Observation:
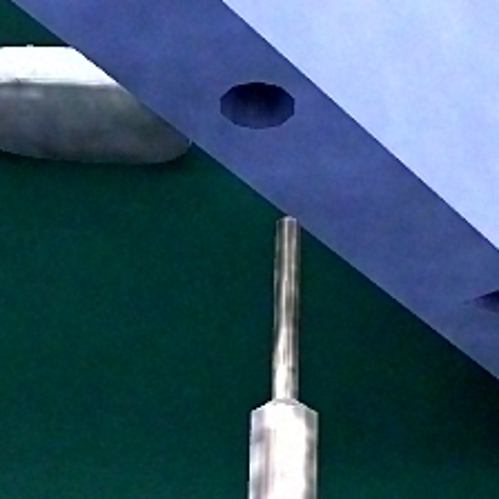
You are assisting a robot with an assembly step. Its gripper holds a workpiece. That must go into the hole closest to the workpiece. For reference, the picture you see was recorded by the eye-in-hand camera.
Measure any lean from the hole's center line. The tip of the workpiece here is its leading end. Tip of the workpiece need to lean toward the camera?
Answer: No
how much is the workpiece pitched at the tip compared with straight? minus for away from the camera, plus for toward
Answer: +6°
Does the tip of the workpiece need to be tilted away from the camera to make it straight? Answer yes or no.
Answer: yes
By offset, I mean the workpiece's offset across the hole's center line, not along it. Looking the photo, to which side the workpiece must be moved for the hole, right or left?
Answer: Left
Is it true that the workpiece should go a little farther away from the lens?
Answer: Yes
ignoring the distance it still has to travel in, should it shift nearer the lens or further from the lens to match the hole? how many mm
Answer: further from the lens, 3.8 mm
